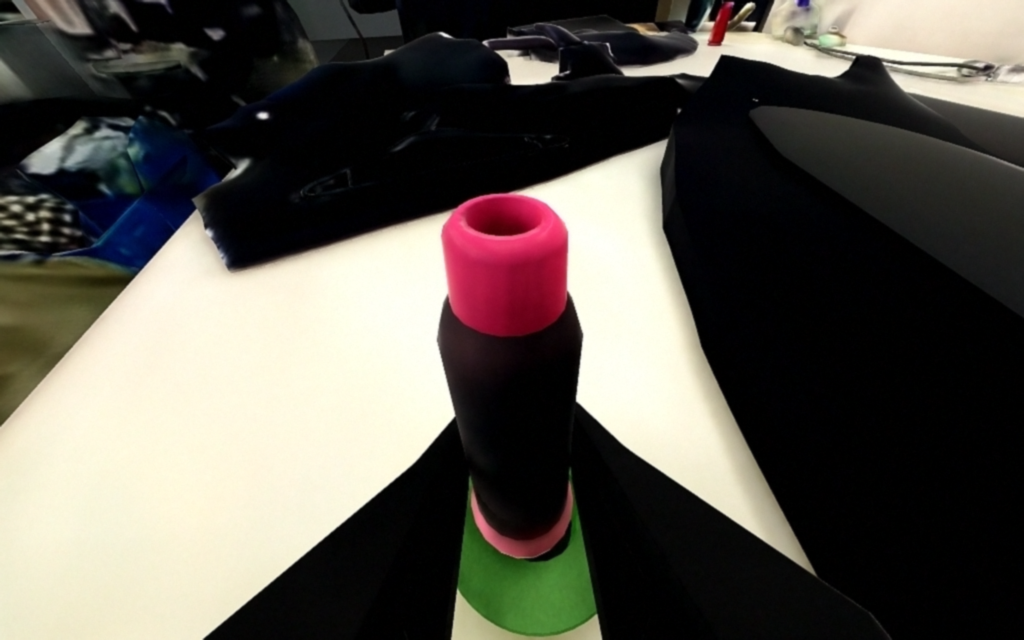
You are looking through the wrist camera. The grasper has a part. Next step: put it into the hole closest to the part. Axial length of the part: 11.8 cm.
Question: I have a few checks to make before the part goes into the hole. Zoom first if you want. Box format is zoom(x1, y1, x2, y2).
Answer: zoom(200, 10, 820, 630)
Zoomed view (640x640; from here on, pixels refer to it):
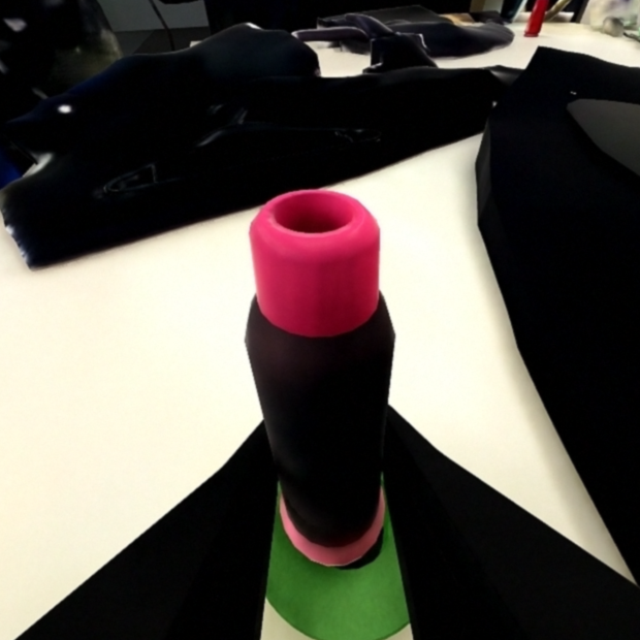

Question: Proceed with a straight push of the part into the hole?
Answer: Not yet. Tilt the part's tail end 3 degrees toward the bottom of the picture, pivoting on its bottom. Shift the part 5.2 mm to the right and 1.9 mm toward the top of the picture. Then push it straight in.
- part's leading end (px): x=332, y=502
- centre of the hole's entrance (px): x=344, y=507
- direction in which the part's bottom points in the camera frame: [0.03, 0.72, 0.70]

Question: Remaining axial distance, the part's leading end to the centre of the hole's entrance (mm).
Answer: Hard to tell from nearly end-on: roughly 11 to 28 mm. A look from the side would help.
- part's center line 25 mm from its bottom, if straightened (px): x=331, y=482
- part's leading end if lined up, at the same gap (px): x=345, y=496
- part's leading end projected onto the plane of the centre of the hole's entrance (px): x=332, y=512
